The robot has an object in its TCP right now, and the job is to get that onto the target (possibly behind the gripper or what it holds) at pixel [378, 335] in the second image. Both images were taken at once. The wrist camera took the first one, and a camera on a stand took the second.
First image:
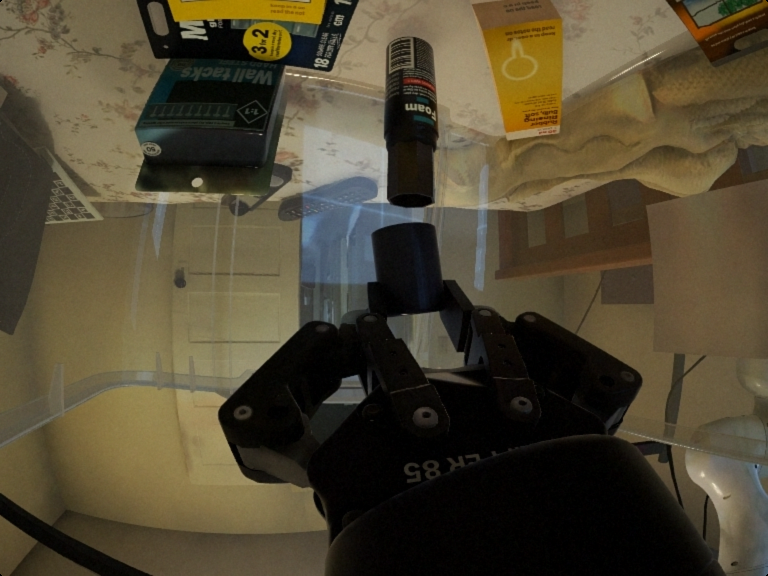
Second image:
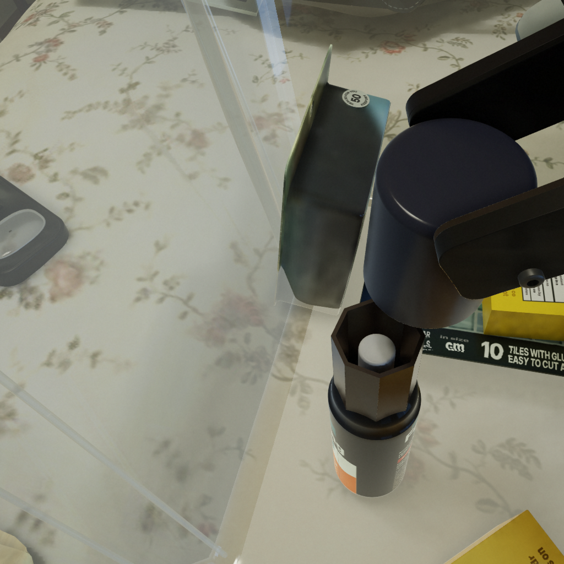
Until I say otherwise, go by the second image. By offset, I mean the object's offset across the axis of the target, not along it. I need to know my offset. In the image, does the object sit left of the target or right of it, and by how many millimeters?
Right of it, 11.2 mm
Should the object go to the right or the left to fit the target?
It should go to the left.
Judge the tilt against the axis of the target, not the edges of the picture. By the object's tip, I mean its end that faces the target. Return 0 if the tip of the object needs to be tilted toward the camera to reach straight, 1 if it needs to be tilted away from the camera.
0
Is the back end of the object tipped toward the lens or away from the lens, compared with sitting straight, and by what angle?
Toward the lens, 7°
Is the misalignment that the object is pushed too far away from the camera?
Yes
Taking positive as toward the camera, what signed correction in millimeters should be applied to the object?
+9.4 mm
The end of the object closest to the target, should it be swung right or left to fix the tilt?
It should be swung right.
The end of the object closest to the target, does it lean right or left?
It leans left.
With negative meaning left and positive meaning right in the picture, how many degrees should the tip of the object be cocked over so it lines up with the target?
4°
